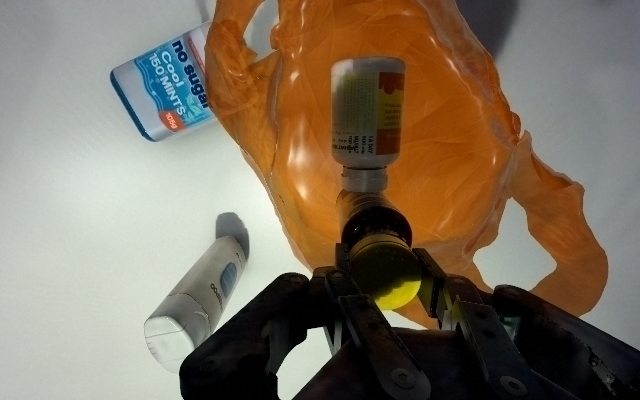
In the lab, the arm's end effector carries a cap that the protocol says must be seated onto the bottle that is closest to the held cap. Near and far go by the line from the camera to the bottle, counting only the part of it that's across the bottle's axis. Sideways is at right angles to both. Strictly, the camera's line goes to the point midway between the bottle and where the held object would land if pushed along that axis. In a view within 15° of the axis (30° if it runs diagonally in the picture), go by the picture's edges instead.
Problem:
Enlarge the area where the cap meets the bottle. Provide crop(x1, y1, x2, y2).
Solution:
crop(310, 210, 430, 330)
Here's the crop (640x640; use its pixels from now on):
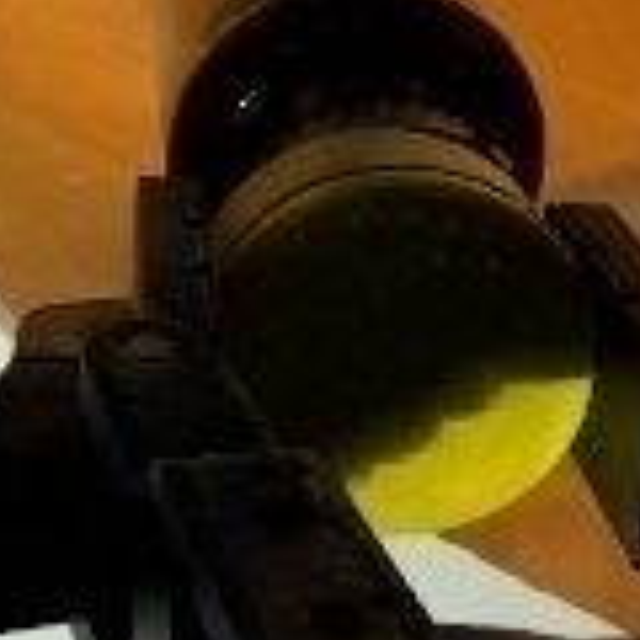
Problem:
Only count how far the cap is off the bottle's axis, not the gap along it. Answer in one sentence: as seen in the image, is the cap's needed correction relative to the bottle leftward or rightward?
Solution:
Its needed correction is rightward.
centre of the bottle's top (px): [398, 256]
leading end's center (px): [372, 298]
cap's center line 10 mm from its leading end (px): [390, 346]
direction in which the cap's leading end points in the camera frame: [0.03, -0.25, 0.97]
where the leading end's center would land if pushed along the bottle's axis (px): [356, 255]
